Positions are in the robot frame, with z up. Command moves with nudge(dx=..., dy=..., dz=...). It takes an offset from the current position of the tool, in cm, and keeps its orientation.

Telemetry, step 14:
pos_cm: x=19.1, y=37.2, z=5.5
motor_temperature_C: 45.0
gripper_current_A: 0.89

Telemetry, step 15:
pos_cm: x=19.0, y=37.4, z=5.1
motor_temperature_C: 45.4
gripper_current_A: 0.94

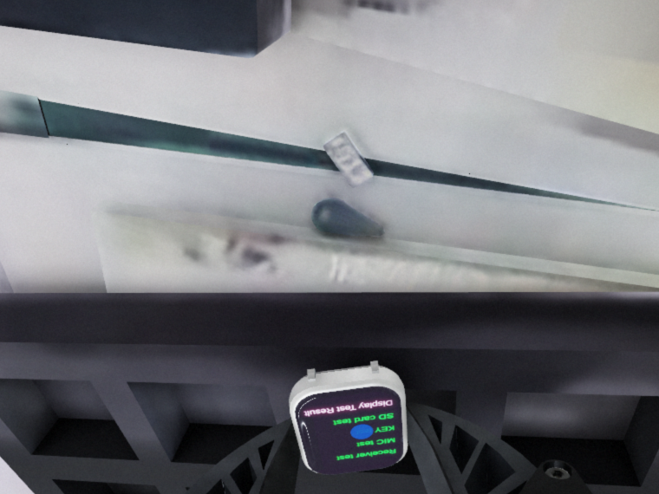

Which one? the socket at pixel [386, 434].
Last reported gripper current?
0.94 A
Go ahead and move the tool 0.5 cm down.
nudge(dx=0.0, dy=0.0, dz=-0.5)
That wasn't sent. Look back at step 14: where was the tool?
x=19.1, y=37.2, z=5.5
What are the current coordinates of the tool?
x=19.0, y=37.4, z=5.1
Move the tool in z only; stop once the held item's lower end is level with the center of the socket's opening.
nudge(dx=0.0, dy=0.0, dz=-0.9)
